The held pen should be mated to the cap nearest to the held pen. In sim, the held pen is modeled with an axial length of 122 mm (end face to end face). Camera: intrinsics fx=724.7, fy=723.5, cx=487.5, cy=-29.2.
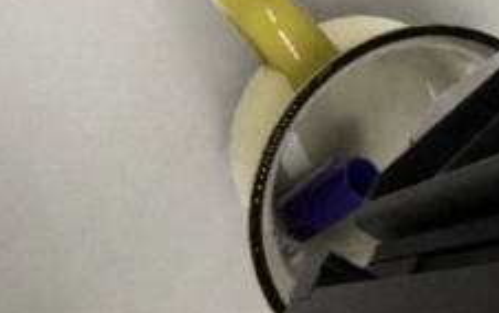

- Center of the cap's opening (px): (363, 178)
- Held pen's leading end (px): (411, 146)
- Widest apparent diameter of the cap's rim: 40 px
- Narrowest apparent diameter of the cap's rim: 30 px
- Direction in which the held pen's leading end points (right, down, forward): [-0.53, 0.48, 0.70]
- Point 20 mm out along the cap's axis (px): (400, 153)
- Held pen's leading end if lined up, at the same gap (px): (406, 149)
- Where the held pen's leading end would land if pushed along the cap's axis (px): (368, 175)
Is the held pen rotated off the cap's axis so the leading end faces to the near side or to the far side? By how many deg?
Hard to tell from this view: somewhere between 2.0° to the near side and 31.0° to the far side. I'd look again from closer, or from another side.
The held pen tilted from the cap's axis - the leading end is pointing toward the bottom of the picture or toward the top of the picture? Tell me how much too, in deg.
Can't tell exactly from this view: probably between 12.0° up and 21.0° down. I'd look again from closer, or from another side.
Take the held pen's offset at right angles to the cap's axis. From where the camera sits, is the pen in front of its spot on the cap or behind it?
behind
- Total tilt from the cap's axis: 14.9°
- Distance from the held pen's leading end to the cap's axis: 2.7 mm
